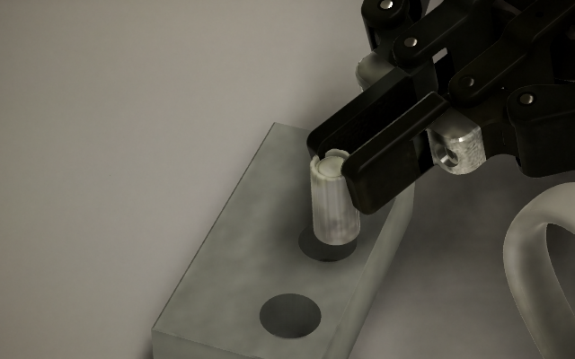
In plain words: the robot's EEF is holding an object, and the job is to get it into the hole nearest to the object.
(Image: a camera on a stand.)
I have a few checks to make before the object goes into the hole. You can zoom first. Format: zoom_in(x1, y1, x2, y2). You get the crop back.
zoom_in(230, 100, 450, 320)
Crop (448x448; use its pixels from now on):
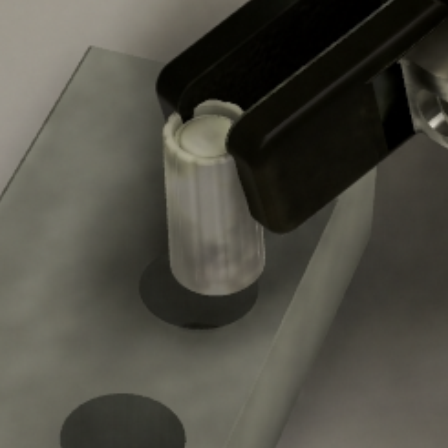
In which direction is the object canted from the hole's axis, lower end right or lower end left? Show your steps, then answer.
Lower end at (217,261)
20 mm back along its center line: (211,168)
If it were straight, that would be at (221,162)
The difference has a component of 9.8 px left
At about 6.87 px/mm, that's 9.8 / 6.87 = 1.4 mm
Its back end leans asin(1.4 / 20) = 4° that way, so its lower end points right
So: Right
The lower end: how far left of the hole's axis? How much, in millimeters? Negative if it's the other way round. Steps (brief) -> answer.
Lower end at (217,261), hole at (198,287)
Gap along the axis ≈ 12.3 mm
Pushed straight in, it lands at (215,320)
Its miss has a component of 17.7 px right
Scale that way ≈ 6.5 px/mm
Offset = 17.7 / 6.5 = 2.7 mm
So: -2.7
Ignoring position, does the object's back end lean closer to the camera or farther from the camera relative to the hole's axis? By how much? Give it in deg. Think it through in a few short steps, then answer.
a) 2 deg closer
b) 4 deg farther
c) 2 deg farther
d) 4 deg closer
If it were straight, the object would be seen about 47° from end-on
It's seen about 43° from end-on
Its back end leans 47 - 43 = 4° closer to the camera, so its lower end points farther from the camera
So: d
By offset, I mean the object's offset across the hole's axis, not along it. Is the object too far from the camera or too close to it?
Too close to the camera, by 7.1 mm.
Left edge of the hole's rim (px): (138,285)
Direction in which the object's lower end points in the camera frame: [0.07, 0.70, 0.71]
